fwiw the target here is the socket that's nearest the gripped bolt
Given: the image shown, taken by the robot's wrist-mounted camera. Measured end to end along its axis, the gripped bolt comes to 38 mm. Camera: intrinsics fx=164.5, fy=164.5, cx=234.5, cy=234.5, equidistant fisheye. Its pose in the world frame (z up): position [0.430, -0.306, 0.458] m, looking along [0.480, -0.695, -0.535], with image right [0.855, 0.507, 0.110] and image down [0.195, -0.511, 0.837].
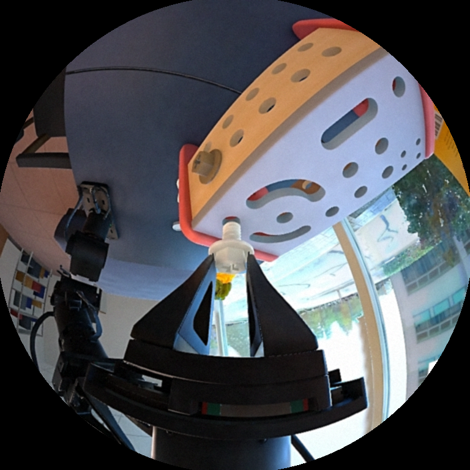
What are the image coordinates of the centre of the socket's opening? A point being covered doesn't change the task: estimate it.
(231, 222)
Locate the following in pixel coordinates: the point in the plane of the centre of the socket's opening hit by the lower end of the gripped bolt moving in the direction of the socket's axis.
(231, 221)
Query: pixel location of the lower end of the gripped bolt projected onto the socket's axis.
(231, 226)
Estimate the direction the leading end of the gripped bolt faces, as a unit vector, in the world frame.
[0.15, -0.02, -0.99]
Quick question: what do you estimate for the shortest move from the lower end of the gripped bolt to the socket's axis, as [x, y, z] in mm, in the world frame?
[-0.3, -0.7, 0.0]
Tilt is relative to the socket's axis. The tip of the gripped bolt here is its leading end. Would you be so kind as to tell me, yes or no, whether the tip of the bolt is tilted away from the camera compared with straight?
Yes
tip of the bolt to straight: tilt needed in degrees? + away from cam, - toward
-6°
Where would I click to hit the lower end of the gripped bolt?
(232, 225)
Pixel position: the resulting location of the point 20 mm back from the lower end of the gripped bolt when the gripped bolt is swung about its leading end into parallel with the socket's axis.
(235, 247)
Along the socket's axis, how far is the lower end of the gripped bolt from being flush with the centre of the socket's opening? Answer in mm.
4 mm
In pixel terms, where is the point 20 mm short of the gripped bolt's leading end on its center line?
(231, 246)
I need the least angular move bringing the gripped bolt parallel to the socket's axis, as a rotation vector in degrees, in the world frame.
[1, 8, 0]
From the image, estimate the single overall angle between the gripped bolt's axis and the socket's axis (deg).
9
